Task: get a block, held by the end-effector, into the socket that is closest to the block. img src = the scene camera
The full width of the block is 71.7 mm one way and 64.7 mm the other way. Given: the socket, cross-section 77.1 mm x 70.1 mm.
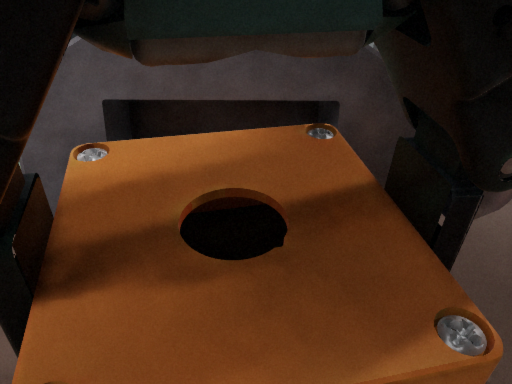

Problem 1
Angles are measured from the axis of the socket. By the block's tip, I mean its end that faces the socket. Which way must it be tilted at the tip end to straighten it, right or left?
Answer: right
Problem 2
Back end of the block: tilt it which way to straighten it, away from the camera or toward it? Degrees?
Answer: Toward the camera, 12.2°
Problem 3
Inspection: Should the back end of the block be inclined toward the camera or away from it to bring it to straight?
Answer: The back end should be inclined 12.2° toward the camera.
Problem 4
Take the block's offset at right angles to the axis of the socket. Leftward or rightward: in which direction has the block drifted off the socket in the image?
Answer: Leftward
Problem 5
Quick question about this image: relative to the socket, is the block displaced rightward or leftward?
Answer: It's displaced leftward.
